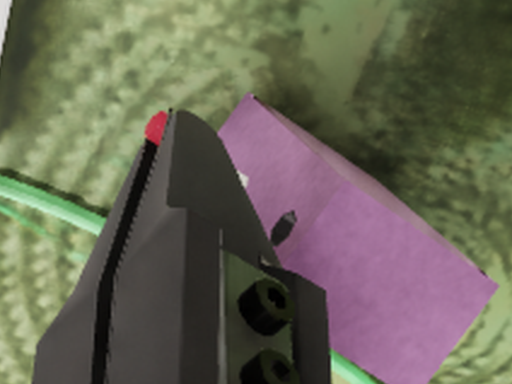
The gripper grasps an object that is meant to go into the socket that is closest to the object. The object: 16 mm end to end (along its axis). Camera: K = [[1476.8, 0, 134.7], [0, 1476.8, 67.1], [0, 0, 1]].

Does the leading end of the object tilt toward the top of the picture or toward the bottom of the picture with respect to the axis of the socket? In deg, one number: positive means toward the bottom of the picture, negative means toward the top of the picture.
+0.7

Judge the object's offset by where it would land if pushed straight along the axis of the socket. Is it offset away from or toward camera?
Away

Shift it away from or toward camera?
Toward

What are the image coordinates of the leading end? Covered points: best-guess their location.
(243, 186)

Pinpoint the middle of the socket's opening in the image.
(282, 228)

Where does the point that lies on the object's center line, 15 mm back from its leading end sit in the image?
(155, 126)

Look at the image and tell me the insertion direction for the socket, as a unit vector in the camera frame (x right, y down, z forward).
[0.79, 0.54, 0.30]

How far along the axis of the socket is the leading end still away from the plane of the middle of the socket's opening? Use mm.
6.3 mm

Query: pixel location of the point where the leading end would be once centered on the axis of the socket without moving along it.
(246, 204)

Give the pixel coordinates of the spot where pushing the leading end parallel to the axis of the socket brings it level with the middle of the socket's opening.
(278, 210)
